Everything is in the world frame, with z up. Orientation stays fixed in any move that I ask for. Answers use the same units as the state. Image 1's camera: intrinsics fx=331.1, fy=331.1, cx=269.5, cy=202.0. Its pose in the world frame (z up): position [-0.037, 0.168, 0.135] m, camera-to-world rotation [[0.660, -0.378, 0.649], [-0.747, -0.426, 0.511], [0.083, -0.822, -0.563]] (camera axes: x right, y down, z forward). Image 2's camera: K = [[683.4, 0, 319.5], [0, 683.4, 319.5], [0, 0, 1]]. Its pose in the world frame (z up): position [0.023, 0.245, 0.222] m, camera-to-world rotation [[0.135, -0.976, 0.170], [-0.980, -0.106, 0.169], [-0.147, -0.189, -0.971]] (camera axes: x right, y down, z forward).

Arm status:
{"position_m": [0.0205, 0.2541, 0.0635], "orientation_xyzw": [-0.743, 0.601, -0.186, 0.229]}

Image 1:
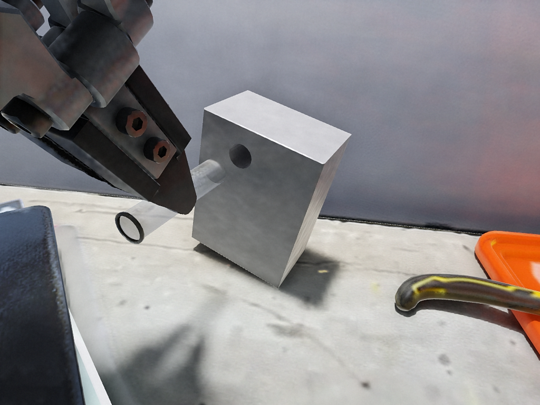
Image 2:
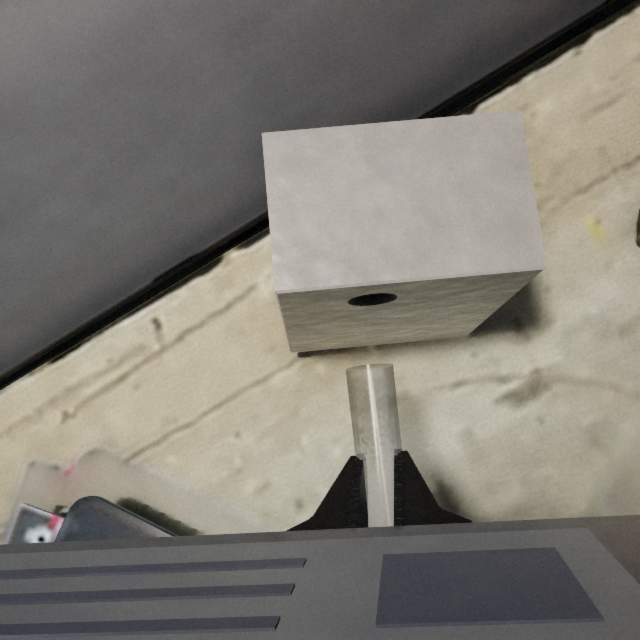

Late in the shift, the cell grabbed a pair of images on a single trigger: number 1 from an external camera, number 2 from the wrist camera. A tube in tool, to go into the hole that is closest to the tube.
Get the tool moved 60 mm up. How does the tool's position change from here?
[0.0000, 0.0000, 0.0600]
